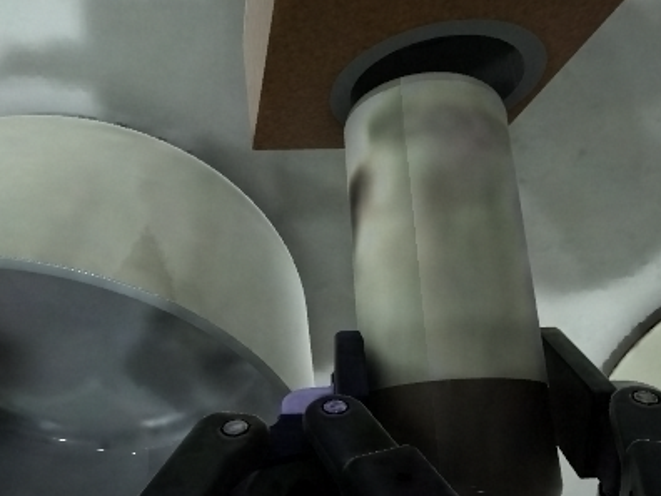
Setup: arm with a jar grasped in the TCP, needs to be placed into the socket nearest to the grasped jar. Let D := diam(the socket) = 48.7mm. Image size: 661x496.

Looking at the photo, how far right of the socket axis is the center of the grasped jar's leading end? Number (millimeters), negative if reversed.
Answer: -4.9
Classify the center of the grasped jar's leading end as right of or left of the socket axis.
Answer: left
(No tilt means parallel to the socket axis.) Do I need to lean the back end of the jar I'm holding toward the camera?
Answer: No.
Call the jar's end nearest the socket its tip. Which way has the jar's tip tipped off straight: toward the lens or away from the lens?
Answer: Away from the lens, by 5°.
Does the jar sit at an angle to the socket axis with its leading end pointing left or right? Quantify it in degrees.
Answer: 4° right
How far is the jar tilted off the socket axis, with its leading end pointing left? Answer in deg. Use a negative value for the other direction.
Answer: -4
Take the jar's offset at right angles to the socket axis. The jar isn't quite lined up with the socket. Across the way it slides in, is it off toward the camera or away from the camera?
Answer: away
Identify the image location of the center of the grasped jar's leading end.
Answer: (422, 117)
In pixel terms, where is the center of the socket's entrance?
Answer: (435, 89)
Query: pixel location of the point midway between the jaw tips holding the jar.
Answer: (444, 357)
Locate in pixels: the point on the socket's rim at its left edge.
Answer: (350, 107)
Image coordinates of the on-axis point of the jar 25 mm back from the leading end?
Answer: (429, 195)
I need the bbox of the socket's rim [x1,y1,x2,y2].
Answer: [349, 34, 524, 131]
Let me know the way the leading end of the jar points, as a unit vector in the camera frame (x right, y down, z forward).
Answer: [-0.03, -0.95, 0.30]
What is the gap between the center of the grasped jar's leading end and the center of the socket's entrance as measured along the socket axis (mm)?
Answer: 3.0
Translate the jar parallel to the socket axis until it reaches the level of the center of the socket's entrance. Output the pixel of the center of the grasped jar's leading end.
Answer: (421, 108)
